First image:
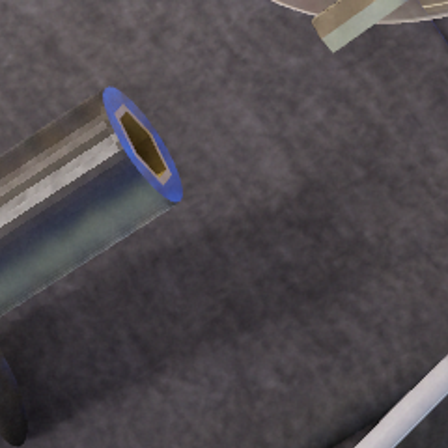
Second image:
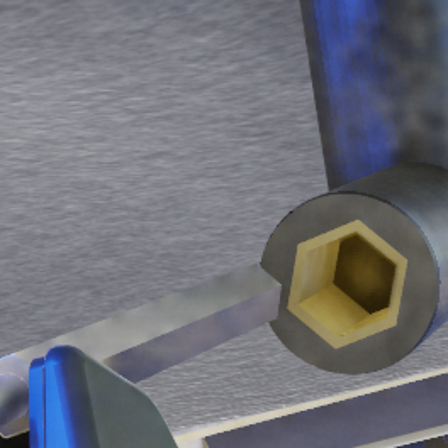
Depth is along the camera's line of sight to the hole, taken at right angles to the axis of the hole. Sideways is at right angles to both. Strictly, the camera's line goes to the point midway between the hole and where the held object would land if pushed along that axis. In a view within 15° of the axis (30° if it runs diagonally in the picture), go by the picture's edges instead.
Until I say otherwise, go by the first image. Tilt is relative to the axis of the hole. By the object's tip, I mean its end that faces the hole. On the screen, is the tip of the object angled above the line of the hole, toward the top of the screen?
No
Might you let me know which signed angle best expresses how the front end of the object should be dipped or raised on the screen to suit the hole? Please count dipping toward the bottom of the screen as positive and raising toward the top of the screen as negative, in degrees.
-2.5°
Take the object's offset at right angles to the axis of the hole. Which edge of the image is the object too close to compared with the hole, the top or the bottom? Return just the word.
bottom
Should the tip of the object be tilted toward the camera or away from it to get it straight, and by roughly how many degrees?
Away from the camera, 3.0°
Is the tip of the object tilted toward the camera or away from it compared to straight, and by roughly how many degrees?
Toward the camera, 3.0°
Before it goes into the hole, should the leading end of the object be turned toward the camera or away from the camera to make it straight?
away
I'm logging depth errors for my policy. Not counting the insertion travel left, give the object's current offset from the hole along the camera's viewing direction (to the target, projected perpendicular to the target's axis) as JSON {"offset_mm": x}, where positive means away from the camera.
{"offset_mm": 3.1}
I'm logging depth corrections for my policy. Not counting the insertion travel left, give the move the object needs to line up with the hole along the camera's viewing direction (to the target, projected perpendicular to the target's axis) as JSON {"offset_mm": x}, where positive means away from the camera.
{"offset_mm": -3.1}
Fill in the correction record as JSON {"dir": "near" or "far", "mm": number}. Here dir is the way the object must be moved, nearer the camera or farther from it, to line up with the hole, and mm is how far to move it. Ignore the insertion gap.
{"dir": "near", "mm": 3.1}
